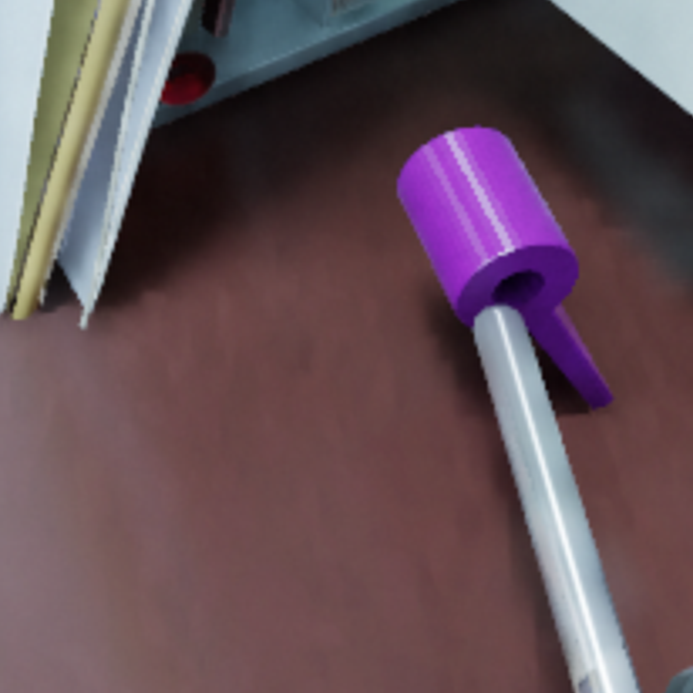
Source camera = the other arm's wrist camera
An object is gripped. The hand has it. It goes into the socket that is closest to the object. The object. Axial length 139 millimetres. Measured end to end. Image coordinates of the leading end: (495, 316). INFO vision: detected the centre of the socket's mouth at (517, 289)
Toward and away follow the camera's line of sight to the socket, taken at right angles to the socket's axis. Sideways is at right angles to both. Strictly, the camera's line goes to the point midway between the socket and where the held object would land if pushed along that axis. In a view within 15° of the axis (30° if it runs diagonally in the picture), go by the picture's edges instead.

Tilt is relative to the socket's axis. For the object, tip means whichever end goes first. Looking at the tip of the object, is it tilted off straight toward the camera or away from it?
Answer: Away

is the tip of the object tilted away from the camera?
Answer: yes

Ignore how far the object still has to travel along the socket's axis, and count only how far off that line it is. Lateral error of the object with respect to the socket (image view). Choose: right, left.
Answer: Left

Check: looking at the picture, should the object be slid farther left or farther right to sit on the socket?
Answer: Farther right

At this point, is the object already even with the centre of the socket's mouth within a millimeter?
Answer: No

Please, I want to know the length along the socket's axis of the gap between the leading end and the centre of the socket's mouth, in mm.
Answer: 4.4

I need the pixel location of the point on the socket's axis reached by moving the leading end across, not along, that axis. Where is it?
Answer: (526, 305)
